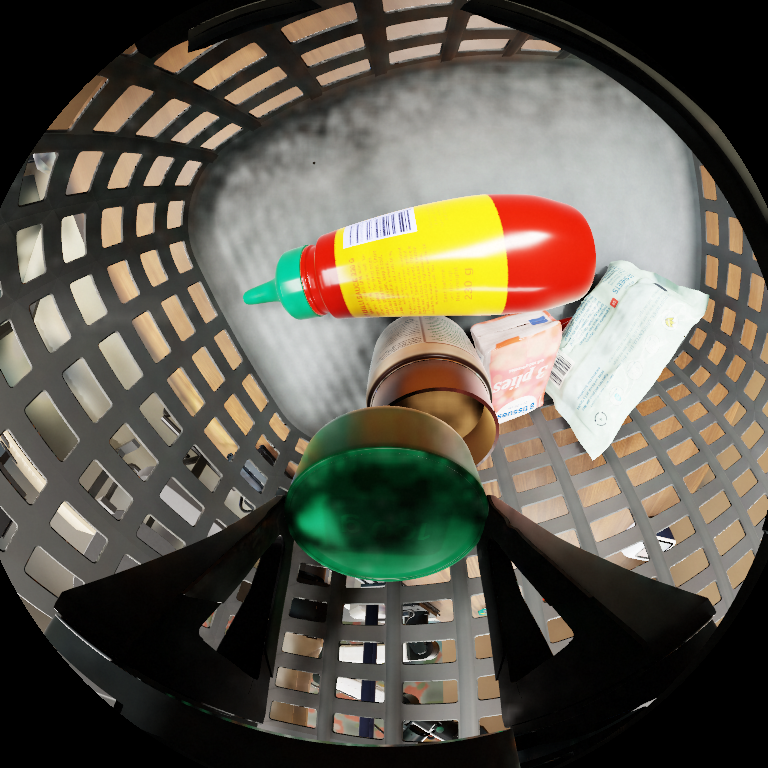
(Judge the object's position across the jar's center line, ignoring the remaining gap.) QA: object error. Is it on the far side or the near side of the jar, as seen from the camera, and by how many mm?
Near side, 2.0 mm

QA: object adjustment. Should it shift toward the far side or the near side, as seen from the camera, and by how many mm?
Far side, 2.0 mm

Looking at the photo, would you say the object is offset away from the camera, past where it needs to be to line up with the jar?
No

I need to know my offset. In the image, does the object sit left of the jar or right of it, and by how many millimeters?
Left of it, 20.5 mm

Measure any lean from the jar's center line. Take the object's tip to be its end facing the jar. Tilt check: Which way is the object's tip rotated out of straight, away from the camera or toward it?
The tip is rotated 12° away from the camera.

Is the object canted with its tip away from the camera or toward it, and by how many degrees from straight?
Tip away from the camera, 12°

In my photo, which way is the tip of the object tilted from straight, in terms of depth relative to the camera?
Away from the camera

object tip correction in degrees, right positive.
2
